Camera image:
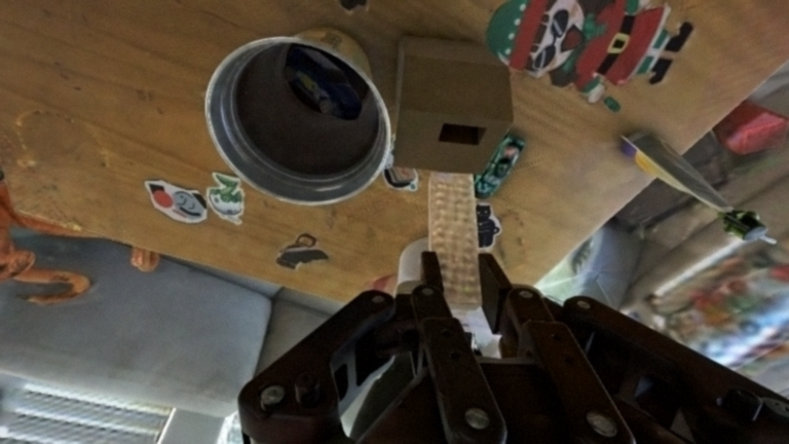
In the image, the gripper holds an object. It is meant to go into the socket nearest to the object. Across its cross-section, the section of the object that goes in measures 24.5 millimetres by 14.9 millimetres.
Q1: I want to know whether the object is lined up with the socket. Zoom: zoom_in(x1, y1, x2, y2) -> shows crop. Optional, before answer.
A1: zoom_in(330, 10, 640, 320)
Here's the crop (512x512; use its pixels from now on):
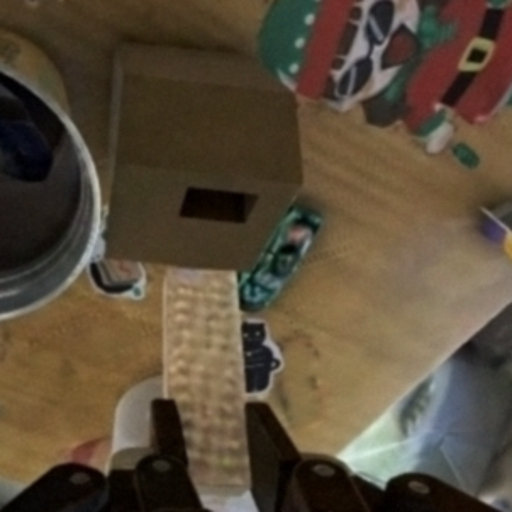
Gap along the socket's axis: 33 mm
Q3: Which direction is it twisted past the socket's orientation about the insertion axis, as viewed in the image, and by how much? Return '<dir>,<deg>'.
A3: counterclockwise,5
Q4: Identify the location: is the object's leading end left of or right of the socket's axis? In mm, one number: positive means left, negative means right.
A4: 7
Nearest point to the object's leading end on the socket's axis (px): (218, 279)
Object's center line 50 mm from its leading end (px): (204, 412)
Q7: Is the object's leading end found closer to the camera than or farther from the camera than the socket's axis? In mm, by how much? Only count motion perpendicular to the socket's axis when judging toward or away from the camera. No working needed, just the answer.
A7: 0 mm
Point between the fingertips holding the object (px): (205, 429)
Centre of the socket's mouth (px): (217, 206)
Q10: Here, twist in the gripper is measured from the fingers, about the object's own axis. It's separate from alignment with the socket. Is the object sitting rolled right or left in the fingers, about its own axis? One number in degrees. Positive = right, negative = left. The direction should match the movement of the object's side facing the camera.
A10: -1
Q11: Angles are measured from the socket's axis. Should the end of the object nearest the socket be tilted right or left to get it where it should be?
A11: right
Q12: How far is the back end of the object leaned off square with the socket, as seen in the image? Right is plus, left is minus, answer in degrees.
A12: 2°
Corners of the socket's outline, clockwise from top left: (187, 186), (259, 194), (245, 223), (178, 216)
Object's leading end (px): (198, 280)
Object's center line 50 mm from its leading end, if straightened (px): (197, 413)
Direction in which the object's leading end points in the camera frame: [0.04, -0.89, 0.45]
